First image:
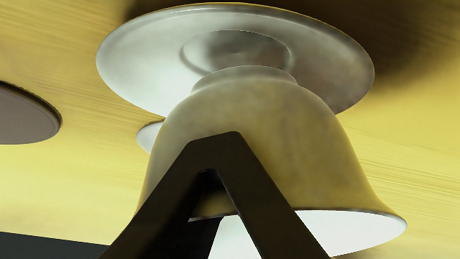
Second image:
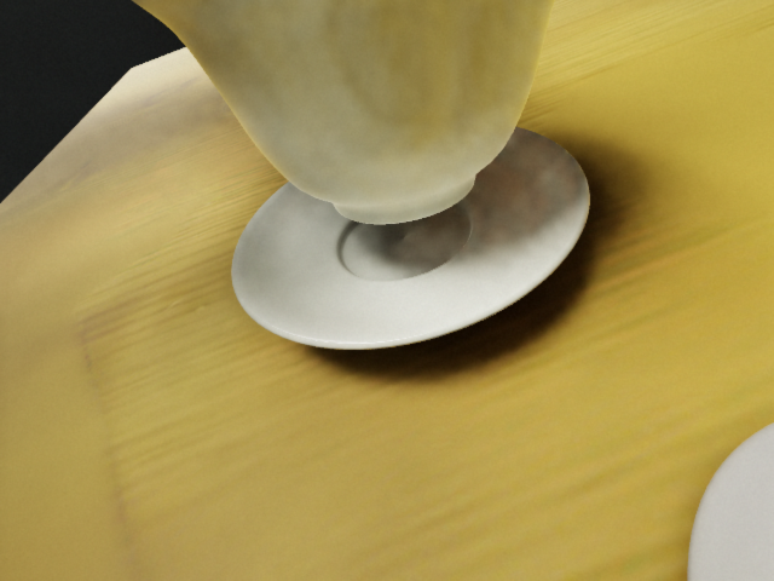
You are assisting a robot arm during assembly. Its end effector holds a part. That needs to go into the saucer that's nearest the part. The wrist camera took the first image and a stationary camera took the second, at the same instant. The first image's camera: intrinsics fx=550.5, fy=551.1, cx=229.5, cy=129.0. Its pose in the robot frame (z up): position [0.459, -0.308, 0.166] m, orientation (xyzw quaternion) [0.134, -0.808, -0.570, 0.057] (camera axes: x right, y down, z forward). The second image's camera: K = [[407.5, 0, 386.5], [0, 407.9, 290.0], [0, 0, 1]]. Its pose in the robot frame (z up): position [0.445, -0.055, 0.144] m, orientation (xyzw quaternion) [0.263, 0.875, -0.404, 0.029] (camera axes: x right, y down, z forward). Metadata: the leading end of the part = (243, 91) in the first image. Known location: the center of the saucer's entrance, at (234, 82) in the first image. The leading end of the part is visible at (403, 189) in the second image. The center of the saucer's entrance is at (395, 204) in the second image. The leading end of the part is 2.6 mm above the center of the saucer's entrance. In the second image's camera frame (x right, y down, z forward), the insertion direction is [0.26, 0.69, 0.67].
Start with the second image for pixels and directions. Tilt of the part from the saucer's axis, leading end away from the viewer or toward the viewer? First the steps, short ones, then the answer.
If it were straight, the part would be seen about 60° from end-on
It's seen about 67° from end-on
Its rear end leans 67 - 60 = 7° away from the viewer, so its leading end points toward the viewer
=> Toward
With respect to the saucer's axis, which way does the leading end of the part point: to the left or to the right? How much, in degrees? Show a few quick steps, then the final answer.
Leading end at (403, 189)
30 mm back along its center line: (380, 61)
If it were straight, that would be at (369, 67)
The difference has a component of 12.2 px to the right
At about 4.72 px/mm, that's 12.2 / 4.72 = 2.6 mm
Its rear end leans asin(2.6 / 30) = 5° that way, so its leading end points to the left
=> Left, 5°
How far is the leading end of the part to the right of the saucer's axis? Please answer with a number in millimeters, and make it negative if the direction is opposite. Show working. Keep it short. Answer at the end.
Leading end at (403, 189), saucer at (395, 204)
Gap along the axis ≈ 2.6 mm
Pushed straight in, it lands at (405, 198)
Its miss has a component of 11.3 px to the right
Scale that way ≈ 3.81 px/mm
Offset = 11.3 / 3.81 = 3.0 mm
=> 3.0
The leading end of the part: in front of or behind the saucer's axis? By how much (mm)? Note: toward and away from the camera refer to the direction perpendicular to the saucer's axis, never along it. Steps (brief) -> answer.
The second image: leading end at (403, 189), saucer at (395, 204)
The first image: leading end at (243, 91), saucer at (234, 82)
Let g be the gap along the axis, d the offset away from the second image's camera, and s the offset to the right in the second image
s ≈ 3.0 mm
In the second image it looks 3.0 mm out along the axis: 0.85 g + 0.52 d - 0.01 s = 3.0
In the first image it looks 2.6 mm out along the axis: 0.91 g - 0.35 d + 0.24 s = 2.6
Solving: g = 2.6 mm, d = 1.5 mm
=> Behind, 1.5 mm
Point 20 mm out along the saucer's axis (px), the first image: (231, 138)
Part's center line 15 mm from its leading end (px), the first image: (247, 132)
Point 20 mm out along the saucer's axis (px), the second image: (373, 131)
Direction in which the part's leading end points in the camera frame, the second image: [0.19, 0.78, 0.59]
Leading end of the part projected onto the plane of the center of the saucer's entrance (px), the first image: (244, 83)
